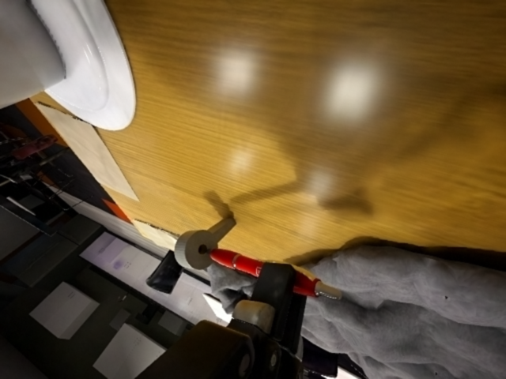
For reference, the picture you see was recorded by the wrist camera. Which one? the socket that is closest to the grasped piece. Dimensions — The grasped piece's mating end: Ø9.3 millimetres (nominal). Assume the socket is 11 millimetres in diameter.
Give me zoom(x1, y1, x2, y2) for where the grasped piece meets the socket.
zoom(150, 200, 250, 300)
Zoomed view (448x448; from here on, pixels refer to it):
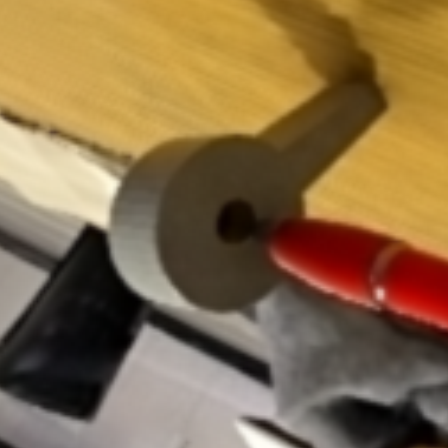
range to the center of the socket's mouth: 22.5 cm
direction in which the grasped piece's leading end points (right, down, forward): [-0.68, 0.07, 0.73]
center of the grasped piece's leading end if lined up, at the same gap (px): [264, 224]
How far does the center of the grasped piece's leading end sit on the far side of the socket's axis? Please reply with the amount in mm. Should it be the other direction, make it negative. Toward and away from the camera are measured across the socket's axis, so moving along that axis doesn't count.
-2.0
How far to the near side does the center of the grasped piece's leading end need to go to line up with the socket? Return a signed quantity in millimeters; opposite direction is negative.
-2.0
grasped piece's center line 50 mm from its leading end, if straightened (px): [405, 243]
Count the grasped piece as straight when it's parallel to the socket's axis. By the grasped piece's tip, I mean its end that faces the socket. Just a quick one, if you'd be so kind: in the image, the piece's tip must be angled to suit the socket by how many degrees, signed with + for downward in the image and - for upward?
+6°
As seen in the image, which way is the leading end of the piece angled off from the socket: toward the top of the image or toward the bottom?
top
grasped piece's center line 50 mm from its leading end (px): [390, 273]
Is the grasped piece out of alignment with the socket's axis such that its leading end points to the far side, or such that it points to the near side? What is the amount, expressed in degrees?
far side, 3°
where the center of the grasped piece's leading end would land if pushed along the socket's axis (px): [228, 227]
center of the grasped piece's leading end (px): [256, 229]
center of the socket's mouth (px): [236, 222]
